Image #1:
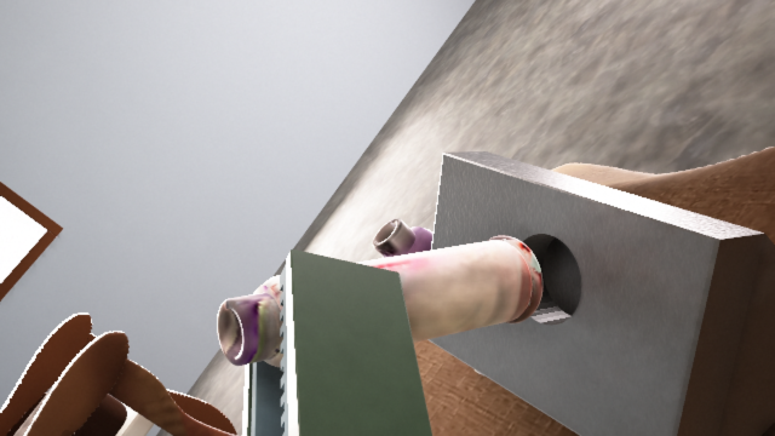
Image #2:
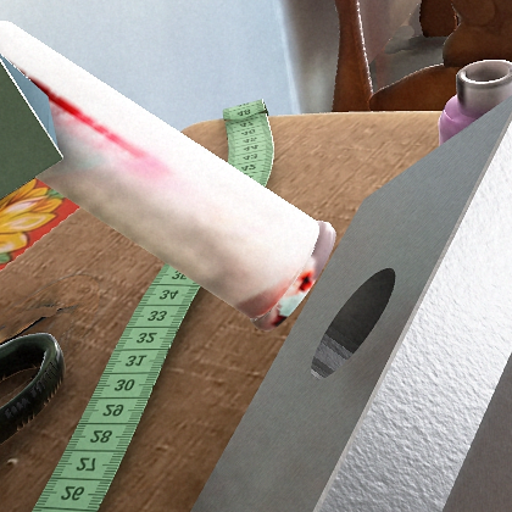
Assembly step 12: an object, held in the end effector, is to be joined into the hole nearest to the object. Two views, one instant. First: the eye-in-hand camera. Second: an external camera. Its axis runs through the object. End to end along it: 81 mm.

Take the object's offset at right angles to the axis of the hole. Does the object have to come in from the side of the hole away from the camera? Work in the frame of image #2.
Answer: No
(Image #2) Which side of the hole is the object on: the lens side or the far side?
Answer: the lens side
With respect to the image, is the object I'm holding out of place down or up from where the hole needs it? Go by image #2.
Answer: up
